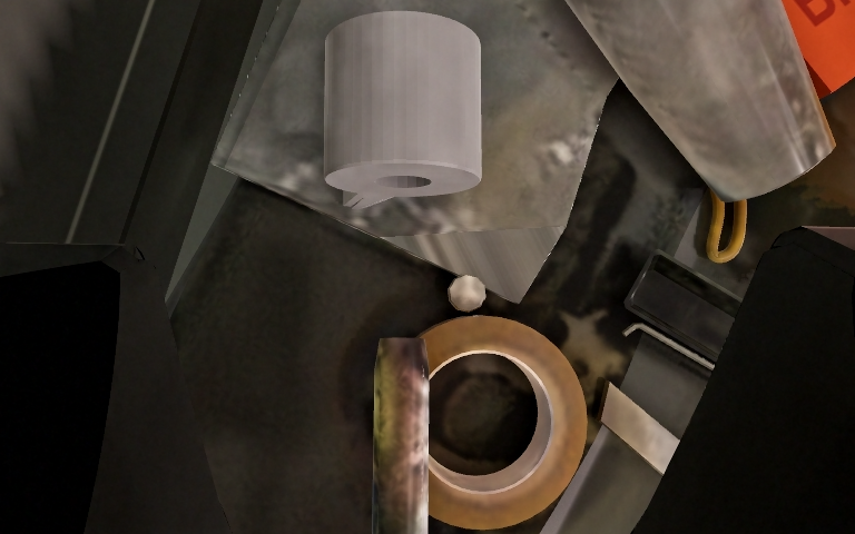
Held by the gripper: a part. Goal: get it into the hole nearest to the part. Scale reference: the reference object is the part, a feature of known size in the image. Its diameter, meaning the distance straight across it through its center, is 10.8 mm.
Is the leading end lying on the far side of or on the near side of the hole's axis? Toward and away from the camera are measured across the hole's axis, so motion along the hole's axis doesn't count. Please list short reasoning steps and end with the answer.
Leading end at (402, 338), hole at (402, 182)
Gap along the axis ≈ 32.3 mm
Pushed straight in, it lands at (402, 179)
Its miss has a component of 2.8 px to the near side
Scale that way ≈ 1.05 px/mm
Offset = 2.8 / 1.05 = 2.7 mm
=> Near side

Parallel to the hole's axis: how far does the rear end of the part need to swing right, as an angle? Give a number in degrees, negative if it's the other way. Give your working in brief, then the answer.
Leading end at (402, 338)
30 mm back along its center line: (400, 496)
If it were straight, that would be at (402, 492)
The difference has a component of 1.7 px left
At about 5.17 px/mm, that's 1.7 / 5.17 = 0.3 mm
Its rear end leans asin(0.3 / 30) = 1° that way, so its leading end points right
=> +1

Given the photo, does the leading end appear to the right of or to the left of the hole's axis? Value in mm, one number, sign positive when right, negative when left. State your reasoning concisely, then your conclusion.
Leading end at (402, 338), hole at (402, 182)
Gap along the axis ≈ 32.3 mm
Pushed straight in, it lands at (402, 179)
Its miss has a component of 0.3 px left
Scale that way ≈ 4.87 px/mm
Offset = 0.3 / 4.87 = 0.1 mm
=> -0.1

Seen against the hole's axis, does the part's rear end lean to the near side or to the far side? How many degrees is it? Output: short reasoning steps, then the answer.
If it were straight, the part would be seen about 92° from end-on
It's seen about 87° from end-on
Its rear end leans 92 - 87 = 5° to the near side, so its leading end points to the far side
=> Near side, 5°
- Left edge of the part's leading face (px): (378, 338)
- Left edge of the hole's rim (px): (374, 181)
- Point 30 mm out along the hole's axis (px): (402, 327)
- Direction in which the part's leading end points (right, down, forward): [0.01, -0.99, 0.17]
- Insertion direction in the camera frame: [0.00, -1.00, 0.07]
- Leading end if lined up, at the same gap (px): (402, 338)
